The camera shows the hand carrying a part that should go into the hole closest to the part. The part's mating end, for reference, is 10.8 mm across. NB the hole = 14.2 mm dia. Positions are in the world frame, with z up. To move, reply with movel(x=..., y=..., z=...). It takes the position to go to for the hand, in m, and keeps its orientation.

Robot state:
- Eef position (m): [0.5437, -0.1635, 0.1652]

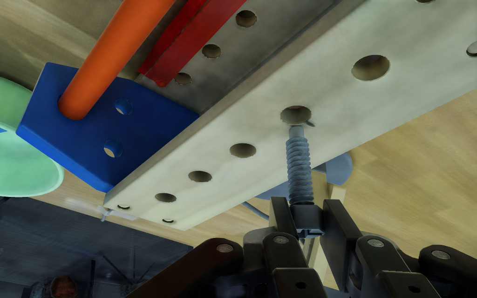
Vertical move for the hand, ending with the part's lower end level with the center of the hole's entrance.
movel(x=0.5437, y=-0.1635, z=0.1640)

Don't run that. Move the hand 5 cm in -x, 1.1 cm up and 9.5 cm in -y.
movel(x=0.4937, y=-0.2585, z=0.1762)
